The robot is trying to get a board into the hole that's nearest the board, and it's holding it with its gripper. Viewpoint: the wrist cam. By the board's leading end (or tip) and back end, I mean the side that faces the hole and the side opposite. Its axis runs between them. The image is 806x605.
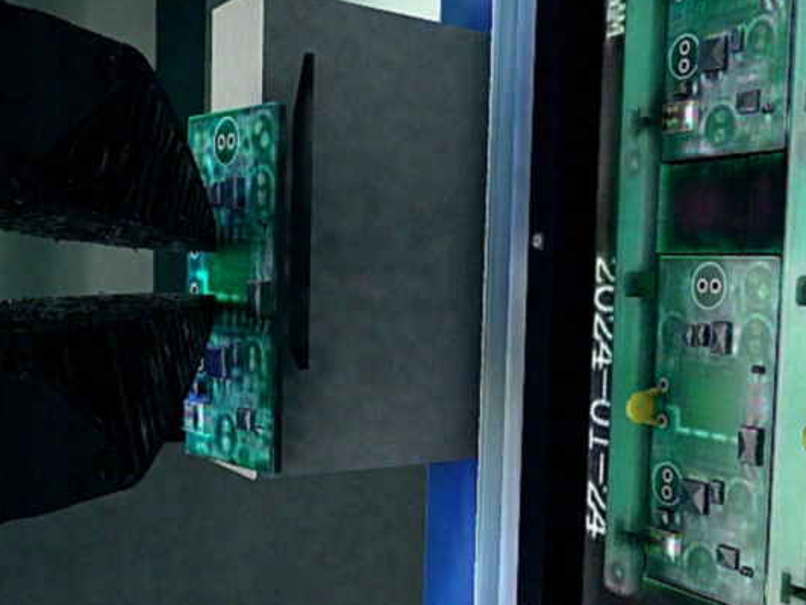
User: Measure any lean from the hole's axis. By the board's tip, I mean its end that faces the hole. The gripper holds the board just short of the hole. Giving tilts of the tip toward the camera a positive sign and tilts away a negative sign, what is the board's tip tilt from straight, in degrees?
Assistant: +9.9°
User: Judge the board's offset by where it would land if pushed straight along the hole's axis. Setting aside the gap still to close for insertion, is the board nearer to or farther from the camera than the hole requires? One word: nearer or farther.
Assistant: nearer
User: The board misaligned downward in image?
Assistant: Yes
